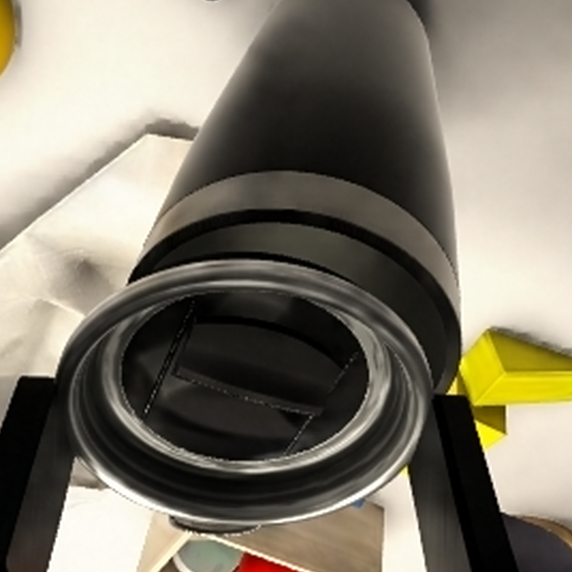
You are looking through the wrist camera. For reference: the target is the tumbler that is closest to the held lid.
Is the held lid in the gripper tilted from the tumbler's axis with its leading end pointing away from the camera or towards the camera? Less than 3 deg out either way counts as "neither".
away
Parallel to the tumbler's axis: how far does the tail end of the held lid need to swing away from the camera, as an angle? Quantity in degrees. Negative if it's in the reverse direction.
5
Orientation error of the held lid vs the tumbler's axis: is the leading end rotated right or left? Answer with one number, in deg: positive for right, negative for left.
-9
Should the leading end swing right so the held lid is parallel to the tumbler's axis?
yes
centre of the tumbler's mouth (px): (286, 352)
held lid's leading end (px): (245, 380)
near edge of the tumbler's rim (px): (316, 226)
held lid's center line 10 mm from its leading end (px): (244, 418)
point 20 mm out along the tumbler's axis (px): (271, 428)
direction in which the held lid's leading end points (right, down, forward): [0.00, -0.71, 0.71]
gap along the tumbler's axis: 0.0093 m
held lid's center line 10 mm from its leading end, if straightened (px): (236, 420)
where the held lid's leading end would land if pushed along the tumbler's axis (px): (253, 347)
